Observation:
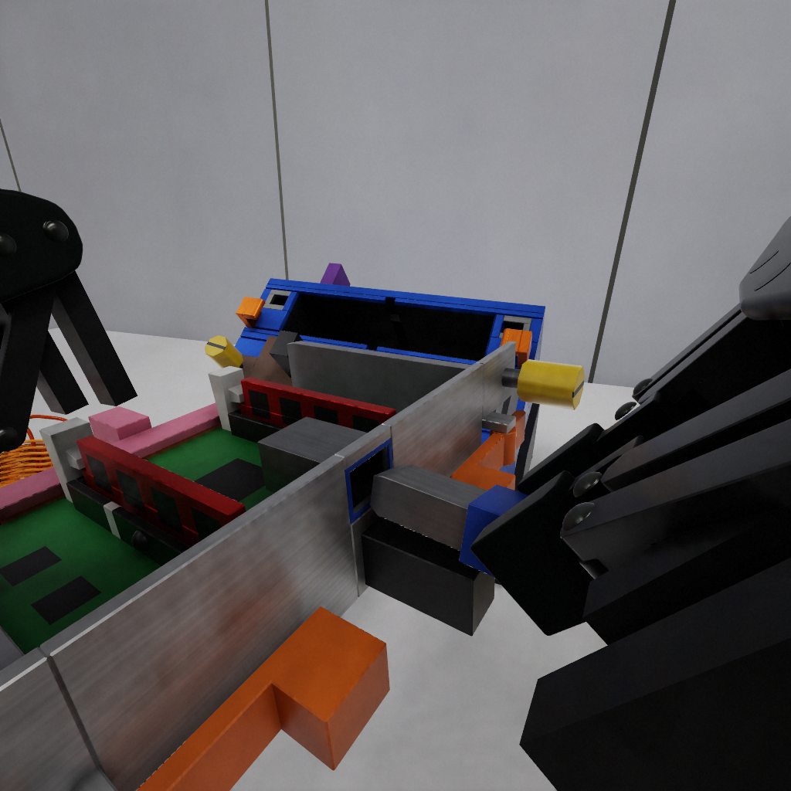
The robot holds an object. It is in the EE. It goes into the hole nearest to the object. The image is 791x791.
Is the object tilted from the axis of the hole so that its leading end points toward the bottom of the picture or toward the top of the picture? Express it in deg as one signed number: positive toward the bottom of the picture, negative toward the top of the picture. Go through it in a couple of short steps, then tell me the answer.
Leading end at (384, 484)
20 mm back along its center line: (464, 515)
If it were straight, that would be at (464, 511)
The difference has a component of 3.6 px toward the bottom of the picture
At about 5.05 px/mm, that's 3.6 / 5.05 = 0.7 mm
Its back end leans asin(0.7 / 20) = 2° that way, so its leading end points toward the top of the picture
Answer: -2

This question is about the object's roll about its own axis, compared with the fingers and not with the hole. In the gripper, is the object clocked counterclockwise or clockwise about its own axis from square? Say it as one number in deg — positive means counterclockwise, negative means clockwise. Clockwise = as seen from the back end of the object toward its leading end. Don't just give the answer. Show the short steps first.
Across its leading end, its midline runs from (382, 501) to (386, 468)
Square in the fingers, that would run from (384, 499) to (383, 469)
So it's rolled about 14° clockwise
Answer: -14

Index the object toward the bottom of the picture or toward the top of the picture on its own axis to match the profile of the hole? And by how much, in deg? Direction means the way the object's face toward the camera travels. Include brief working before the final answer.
Across its leading end, its midline runs from (382, 501) to (386, 468)
Matched to the hole, that would run from (384, 499) to (383, 469)
So it's rolled about 14° toward the top of the picture
Answer: down, 14 degrees

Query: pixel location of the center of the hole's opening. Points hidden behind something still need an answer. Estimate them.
(372, 479)

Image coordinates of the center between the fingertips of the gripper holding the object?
(533, 544)

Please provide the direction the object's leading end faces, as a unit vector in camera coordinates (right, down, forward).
[-0.82, -0.21, 0.53]

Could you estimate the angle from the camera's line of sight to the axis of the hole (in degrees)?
57 degrees

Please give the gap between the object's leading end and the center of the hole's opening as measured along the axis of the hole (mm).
3.3 mm

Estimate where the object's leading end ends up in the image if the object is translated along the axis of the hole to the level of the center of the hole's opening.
(372, 480)
